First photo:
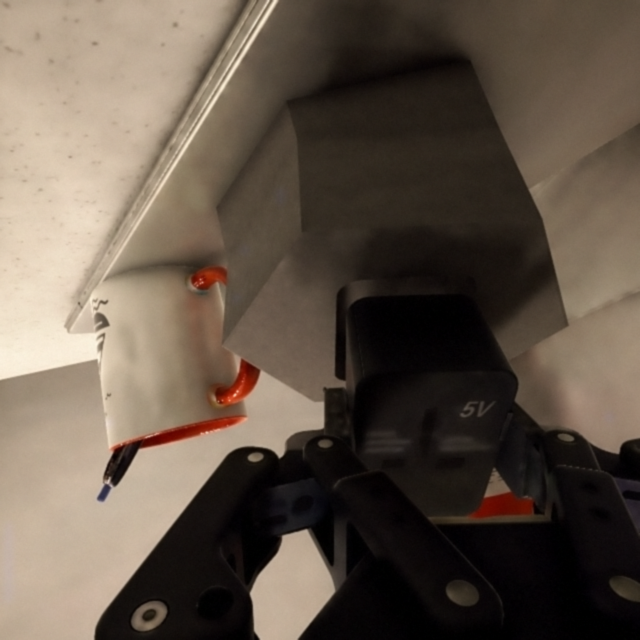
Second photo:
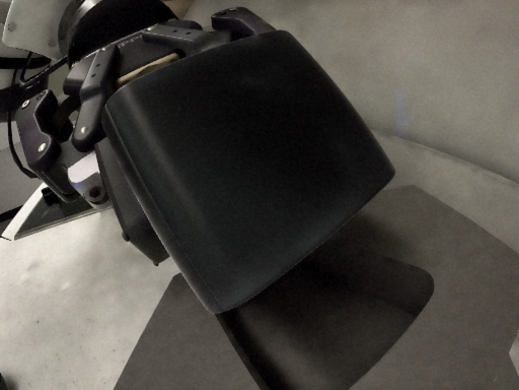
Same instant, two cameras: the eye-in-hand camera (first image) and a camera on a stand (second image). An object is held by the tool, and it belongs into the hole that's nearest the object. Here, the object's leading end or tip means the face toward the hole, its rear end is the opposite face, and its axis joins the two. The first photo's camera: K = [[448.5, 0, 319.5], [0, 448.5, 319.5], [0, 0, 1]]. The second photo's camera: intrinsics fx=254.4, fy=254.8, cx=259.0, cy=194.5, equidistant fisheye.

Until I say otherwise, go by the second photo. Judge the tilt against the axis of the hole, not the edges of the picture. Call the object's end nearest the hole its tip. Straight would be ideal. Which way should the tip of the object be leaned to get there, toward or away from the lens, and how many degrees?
Away from the lens, 19°
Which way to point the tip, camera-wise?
Away from the camera.
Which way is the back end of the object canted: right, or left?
It's canted left.
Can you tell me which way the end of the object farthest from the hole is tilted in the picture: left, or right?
Left
